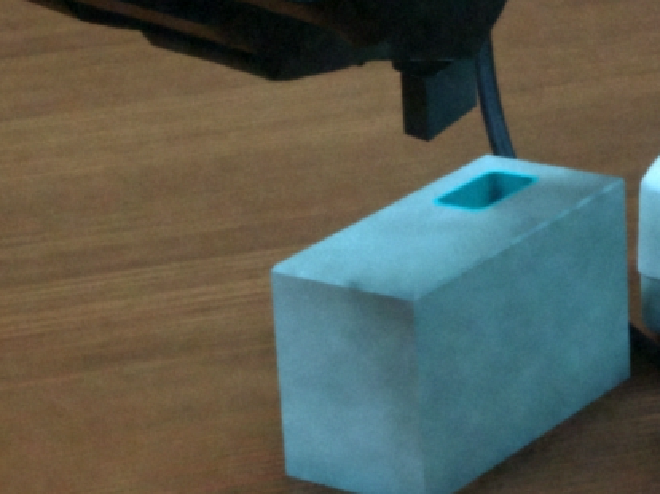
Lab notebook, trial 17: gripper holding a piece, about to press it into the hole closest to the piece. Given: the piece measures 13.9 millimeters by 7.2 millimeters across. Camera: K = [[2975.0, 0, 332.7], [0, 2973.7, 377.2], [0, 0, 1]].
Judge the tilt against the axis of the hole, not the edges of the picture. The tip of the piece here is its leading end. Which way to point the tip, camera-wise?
Toward the camera.
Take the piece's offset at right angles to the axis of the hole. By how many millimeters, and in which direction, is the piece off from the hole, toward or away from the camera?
1.3 mm toward the camera
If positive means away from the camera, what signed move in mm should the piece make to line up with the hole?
+1.3 mm
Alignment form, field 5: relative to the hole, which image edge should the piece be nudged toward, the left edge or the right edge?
Right edge
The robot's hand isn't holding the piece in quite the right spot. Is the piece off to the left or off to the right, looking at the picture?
It's off to the left.
